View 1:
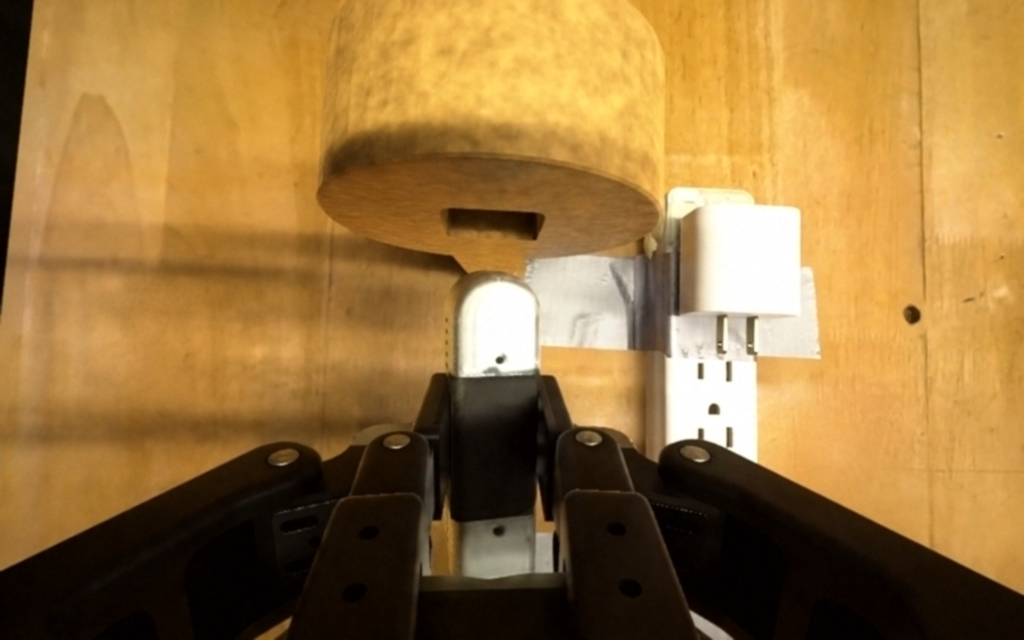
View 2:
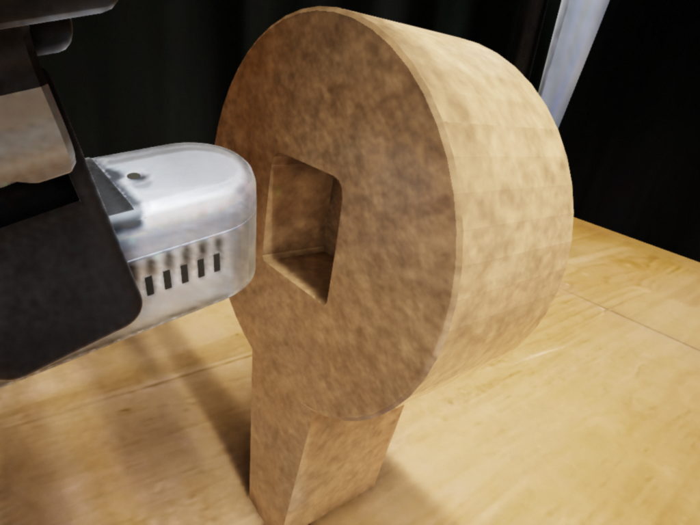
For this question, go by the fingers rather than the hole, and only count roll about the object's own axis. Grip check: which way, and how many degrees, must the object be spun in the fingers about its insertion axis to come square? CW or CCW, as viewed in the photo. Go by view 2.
CCW 10°
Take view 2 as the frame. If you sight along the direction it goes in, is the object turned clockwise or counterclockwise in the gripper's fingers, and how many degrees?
Clockwise, 10 degrees
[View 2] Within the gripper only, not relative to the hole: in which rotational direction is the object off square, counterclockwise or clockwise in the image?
Clockwise
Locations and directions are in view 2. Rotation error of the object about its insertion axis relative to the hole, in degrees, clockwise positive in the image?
+10
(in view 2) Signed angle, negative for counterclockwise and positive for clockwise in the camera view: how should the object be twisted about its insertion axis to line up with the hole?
-10°
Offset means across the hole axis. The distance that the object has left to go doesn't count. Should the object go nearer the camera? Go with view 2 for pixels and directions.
No
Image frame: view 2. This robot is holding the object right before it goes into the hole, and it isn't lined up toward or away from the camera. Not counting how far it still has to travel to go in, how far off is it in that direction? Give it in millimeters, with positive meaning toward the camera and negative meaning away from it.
+2.1 mm
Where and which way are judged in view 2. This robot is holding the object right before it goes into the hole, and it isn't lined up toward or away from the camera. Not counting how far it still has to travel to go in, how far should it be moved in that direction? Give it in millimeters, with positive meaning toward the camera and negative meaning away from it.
-2.1 mm
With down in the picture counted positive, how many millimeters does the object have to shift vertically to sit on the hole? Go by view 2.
4.9 mm
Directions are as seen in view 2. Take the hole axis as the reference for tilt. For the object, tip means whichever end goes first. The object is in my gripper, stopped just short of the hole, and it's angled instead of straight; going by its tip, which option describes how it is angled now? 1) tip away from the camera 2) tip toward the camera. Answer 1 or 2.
2
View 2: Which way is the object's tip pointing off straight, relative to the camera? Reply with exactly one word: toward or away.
toward
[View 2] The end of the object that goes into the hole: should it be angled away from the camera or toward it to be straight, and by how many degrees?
Away from the camera, 2°
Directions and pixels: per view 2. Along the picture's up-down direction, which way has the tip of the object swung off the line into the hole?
Upward
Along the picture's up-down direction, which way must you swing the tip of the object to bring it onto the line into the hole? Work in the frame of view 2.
Downward
